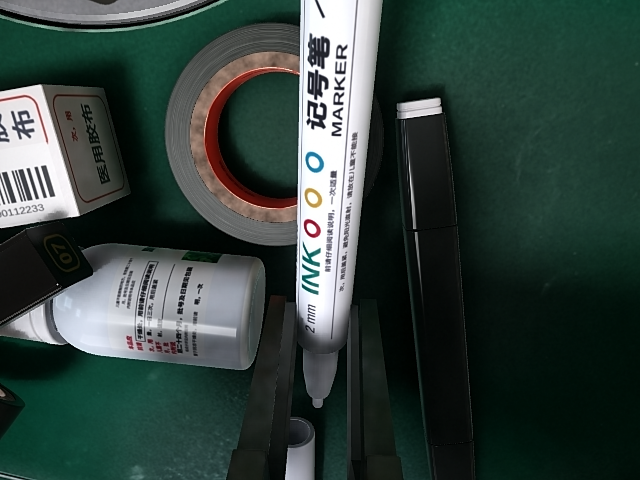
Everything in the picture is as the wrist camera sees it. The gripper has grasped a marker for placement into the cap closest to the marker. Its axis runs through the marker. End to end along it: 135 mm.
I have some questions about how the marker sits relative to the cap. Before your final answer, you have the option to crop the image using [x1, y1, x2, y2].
[220, 260, 440, 480]
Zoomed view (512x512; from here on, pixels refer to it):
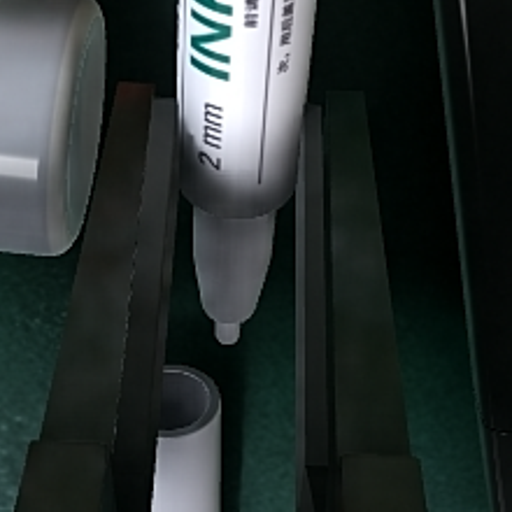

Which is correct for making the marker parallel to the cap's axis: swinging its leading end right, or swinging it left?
right

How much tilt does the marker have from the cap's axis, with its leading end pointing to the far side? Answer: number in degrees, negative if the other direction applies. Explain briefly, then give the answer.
Leading end at (226,339)
50 mm back along its center line: (243,64)
If it were straight, that would be at (224,13)
The difference has a component of 42.4 px to the near side
At about 4.08 px/mm, that's 42.4 / 4.08 = 10.4 mm
Its rear end leans asin(10.4 / 50) = 12° that way, so its leading end points to the far side
Final answer: 12

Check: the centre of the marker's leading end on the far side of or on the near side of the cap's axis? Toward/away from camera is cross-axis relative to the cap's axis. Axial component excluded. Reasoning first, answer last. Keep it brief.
Leading end at (226,339), cap at (170,399)
Gap along the axis ≈ 16.2 mm
Pushed straight in, it lands at (227,428)
Its miss has a component of 31.0 px to the near side
Scale that way ≈ 5.27 px/mm
Offset = 31.0 / 5.27 = 5.9 mm
Final answer: near side

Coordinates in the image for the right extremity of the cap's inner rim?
(208,398)

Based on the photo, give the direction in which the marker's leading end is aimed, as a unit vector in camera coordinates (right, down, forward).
[-0.04, 0.81, 0.59]

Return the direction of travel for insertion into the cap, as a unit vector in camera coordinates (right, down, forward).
[0.00, 0.91, 0.41]
